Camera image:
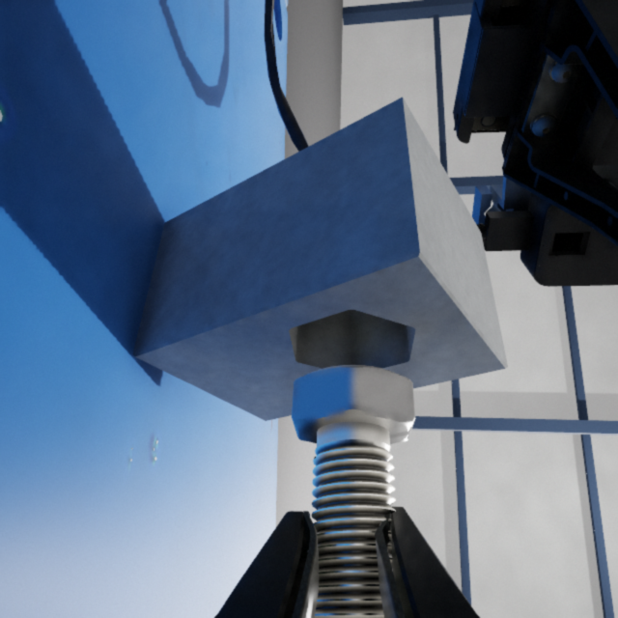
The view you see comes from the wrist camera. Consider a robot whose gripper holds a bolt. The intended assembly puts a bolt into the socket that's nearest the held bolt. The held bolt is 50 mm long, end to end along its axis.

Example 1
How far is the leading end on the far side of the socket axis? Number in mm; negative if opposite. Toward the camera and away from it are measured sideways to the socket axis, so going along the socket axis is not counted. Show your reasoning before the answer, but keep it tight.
Leading end at [352, 386], socket at [351, 346]
Gap along the axis ≈ 11.0 mm
Pushed straight in, it lands at [351, 340]
Its miss has a component of 5.4 px to the near side
Scale that way ≈ 2.11 px/mm
Offset = 5.4 / 2.11 = 2.6 mm
Answer: -2.6
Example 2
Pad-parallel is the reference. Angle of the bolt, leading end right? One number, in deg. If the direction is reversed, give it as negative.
1
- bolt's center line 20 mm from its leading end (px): [353, 483]
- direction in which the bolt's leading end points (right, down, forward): [0.03, -0.86, 0.51]
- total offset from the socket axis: 2.6 mm
